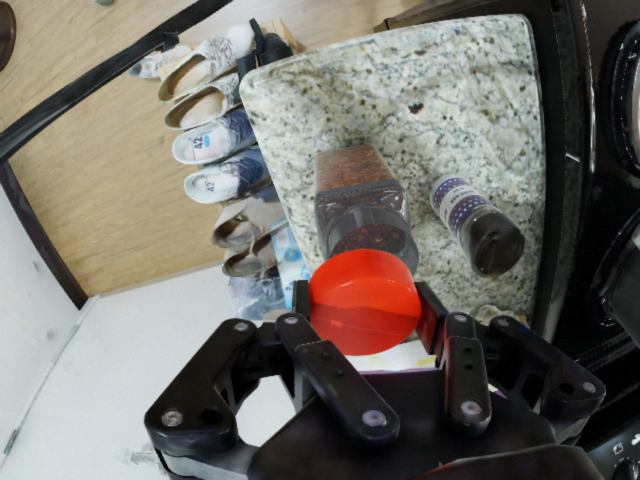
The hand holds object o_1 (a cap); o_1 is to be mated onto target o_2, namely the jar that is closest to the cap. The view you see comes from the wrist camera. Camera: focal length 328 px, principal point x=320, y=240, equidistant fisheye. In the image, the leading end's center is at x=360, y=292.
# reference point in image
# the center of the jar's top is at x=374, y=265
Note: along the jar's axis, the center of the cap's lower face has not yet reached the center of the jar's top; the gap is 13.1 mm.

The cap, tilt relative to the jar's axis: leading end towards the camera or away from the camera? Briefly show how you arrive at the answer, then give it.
If it were straight, the cap would be seen about 40° from end-on
It's seen about 44° from end-on
Its back end leans 44 - 40 = 4° away from the camera, so its leading end points towards the camera
Final answer: Towards

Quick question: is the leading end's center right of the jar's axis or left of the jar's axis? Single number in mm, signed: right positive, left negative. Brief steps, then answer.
Leading end at x=360, y=292, jar at x=374, y=265
Gap along the axis ≈ 13.1 mm
Pushed straight on, it lands at x=357, y=276
Its miss has a component of 19.2 px left
Scale that way ≈ 1.83 px/mm
Offset = 19.2 / 1.83 = 10.5 mm
Final answer: -10.5

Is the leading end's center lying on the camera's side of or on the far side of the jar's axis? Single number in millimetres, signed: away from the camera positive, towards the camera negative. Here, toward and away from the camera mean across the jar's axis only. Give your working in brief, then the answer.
Leading end at x=360, y=292, jar at x=374, y=265
Gap along the axis ≈ 13.1 mm
Pushed straight on, it lands at x=357, y=276
Its miss has a component of 7.3 px away from the camera
Scale that way ≈ 1.46 px/mm
Offset = 7.3 / 1.46 = 5.0 mm
Final answer: +5.0

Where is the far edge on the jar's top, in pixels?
x=381, y=299

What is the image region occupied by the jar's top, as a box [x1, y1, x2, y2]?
[328, 224, 418, 300]

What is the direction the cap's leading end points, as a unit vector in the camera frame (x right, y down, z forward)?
[-0.03, -0.56, 0.83]
